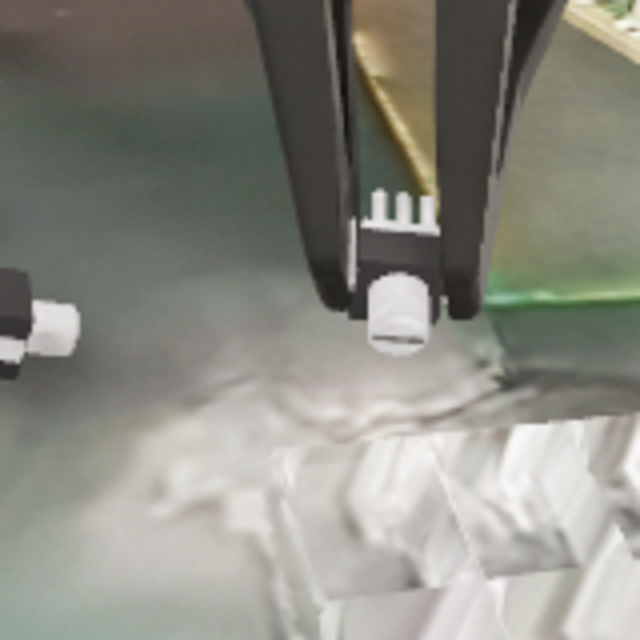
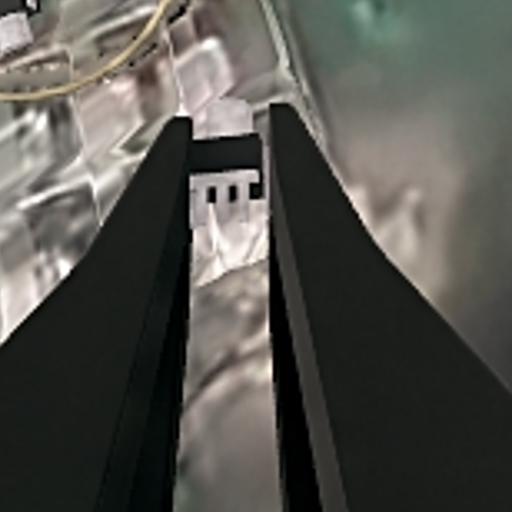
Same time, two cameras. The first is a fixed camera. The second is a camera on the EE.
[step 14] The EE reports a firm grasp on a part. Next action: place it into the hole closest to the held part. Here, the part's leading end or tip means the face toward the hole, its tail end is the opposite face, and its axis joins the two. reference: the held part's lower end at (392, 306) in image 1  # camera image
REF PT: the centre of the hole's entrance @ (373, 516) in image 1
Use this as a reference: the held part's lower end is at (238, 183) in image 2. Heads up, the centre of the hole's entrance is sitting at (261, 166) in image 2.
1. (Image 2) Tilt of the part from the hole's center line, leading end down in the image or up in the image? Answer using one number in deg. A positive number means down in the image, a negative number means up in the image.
12.7
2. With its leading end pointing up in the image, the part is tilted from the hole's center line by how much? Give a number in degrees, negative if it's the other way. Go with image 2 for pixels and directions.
-12.7
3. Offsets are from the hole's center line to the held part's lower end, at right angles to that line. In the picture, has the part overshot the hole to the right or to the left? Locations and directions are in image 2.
It has overshot to the right.
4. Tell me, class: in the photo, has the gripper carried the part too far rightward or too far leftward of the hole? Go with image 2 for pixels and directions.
It has carried it too far rightward.
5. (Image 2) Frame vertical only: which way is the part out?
Toward the bottom
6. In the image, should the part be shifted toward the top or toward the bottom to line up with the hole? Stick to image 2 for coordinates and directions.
Toward the top
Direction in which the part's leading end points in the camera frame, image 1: [-0.22, 0.66, 0.72]
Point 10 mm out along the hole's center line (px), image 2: (247, 155)
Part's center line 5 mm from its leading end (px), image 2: (229, 168)
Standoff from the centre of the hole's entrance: 25.3 mm
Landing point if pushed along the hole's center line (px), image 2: (276, 205)
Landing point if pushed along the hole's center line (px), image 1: (355, 477)
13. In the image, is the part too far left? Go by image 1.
Yes
